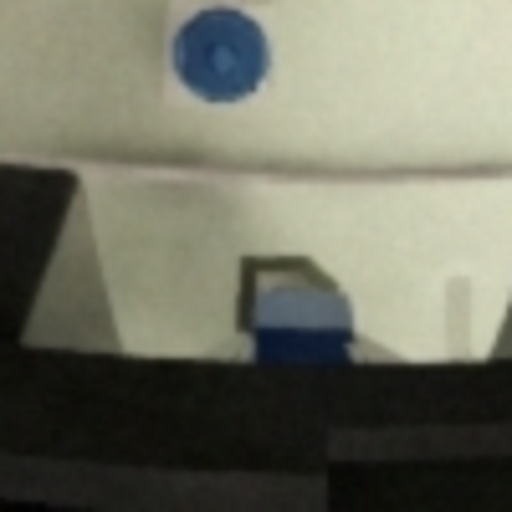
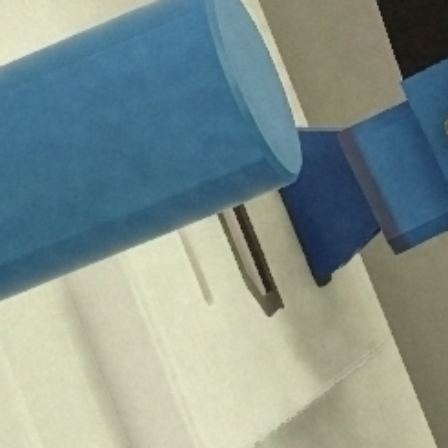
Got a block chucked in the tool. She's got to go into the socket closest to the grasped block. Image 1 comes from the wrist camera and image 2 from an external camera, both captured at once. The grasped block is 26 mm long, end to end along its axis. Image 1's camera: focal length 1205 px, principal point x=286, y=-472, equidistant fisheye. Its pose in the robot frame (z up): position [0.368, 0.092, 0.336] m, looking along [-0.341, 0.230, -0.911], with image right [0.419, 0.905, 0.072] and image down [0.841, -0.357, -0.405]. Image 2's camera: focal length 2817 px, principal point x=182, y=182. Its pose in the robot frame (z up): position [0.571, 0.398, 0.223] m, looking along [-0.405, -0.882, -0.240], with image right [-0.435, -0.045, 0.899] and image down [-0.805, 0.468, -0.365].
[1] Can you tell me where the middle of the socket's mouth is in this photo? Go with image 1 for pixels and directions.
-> x=287, y=326
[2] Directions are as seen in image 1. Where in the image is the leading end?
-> x=299, y=339
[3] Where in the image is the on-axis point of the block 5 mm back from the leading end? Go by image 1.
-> x=299, y=350
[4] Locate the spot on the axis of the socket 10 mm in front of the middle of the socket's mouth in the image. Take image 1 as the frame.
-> x=292, y=341
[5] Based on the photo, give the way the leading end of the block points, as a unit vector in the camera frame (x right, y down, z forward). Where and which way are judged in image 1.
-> [0.01, 0.34, 0.94]
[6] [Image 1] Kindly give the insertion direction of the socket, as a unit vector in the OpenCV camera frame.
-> [-0.07, 0.41, 0.91]
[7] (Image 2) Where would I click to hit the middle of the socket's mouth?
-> x=238, y=227
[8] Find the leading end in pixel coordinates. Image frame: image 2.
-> x=367, y=194
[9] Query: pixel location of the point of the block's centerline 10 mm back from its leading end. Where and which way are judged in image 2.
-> x=439, y=159
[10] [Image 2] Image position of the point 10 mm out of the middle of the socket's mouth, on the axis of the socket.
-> x=309, y=198
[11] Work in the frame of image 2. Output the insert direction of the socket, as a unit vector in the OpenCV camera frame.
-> [-0.90, 0.37, 0.24]
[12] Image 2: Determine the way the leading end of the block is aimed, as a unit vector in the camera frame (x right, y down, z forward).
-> [-0.88, 0.44, 0.16]
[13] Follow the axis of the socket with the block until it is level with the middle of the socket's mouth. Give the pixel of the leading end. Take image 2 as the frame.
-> x=244, y=243
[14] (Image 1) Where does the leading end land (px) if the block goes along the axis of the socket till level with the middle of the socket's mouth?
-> x=290, y=313
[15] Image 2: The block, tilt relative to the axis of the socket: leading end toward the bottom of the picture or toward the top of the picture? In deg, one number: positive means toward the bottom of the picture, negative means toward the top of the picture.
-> 4
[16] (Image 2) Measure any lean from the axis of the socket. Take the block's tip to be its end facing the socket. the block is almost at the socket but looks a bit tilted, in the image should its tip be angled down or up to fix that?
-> its tip should be angled up.
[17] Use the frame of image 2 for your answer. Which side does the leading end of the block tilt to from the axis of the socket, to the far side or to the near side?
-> near side
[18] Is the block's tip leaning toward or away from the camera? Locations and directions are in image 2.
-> It's leaning toward the camera.
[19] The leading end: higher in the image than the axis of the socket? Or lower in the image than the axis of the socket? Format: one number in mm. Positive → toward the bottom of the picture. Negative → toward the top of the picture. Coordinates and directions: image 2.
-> 2.2
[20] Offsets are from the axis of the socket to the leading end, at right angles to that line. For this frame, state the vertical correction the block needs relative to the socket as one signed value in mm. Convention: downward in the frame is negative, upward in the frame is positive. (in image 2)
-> +2.2 mm
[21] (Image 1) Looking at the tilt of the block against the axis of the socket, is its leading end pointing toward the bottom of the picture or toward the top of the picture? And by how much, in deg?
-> 4° up
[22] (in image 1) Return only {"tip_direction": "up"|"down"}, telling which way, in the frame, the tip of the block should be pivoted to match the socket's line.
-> {"tip_direction": "down"}
